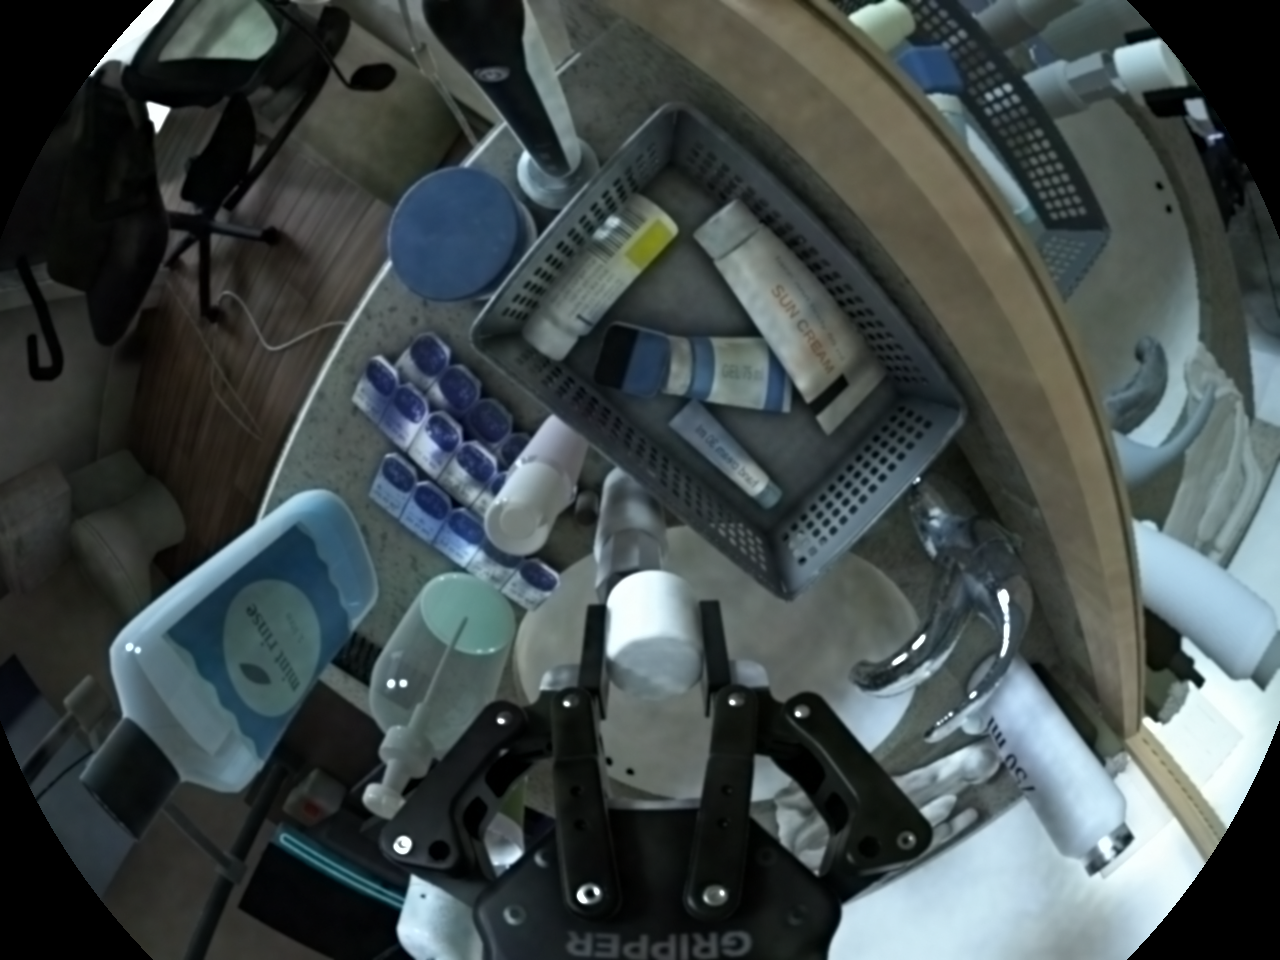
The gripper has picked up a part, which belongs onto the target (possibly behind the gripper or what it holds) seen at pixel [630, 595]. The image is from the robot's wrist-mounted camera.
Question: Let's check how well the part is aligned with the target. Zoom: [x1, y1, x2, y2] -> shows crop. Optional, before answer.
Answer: [600, 550, 780, 730]
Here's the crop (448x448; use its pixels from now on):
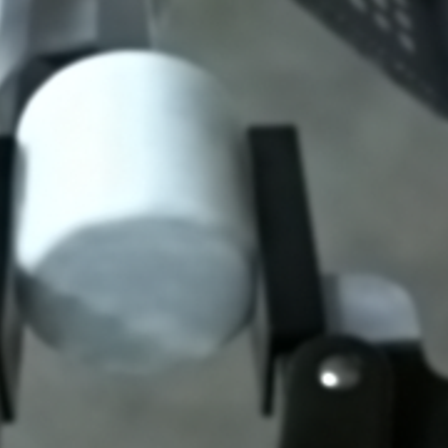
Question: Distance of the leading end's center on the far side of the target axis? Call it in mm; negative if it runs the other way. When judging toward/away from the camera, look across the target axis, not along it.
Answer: -3.3
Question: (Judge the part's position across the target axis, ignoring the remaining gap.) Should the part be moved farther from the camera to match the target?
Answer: Yes
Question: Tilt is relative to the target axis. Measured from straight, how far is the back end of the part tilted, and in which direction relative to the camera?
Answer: 3°, away from the camera
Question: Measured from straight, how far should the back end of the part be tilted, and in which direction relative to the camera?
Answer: 3°, toward the camera
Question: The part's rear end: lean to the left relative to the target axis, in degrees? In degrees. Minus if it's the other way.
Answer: 0
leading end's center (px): [131, 138]
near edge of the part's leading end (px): [131, 46]
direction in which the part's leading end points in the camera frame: [0.00, -0.40, 0.92]
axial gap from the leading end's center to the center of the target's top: 11.6 mm
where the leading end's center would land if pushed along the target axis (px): [129, 96]
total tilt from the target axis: 3°
